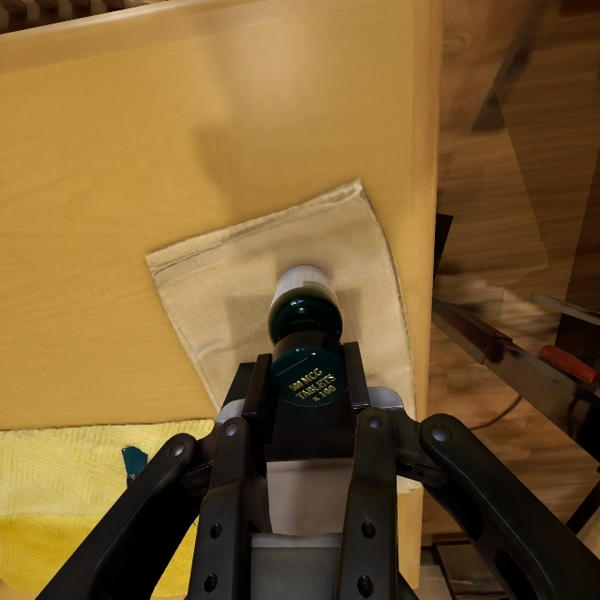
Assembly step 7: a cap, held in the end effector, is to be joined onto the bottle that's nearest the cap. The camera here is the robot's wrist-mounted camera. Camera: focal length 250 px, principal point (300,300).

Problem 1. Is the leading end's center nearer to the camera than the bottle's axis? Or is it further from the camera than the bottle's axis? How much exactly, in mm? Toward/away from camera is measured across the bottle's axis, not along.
Further, 4 mm
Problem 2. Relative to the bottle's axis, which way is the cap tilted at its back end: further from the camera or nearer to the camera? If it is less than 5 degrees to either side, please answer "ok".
Further
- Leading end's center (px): (309,360)
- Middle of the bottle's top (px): (305,346)
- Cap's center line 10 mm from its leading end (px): (309,374)
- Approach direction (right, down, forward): [0.02, -0.33, 0.94]
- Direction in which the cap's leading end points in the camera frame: [0.02, -0.51, 0.86]
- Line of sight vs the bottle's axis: 30 degrees
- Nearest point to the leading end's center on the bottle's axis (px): (305,354)
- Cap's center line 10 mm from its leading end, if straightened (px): (309,371)
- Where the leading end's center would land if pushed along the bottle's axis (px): (308,352)
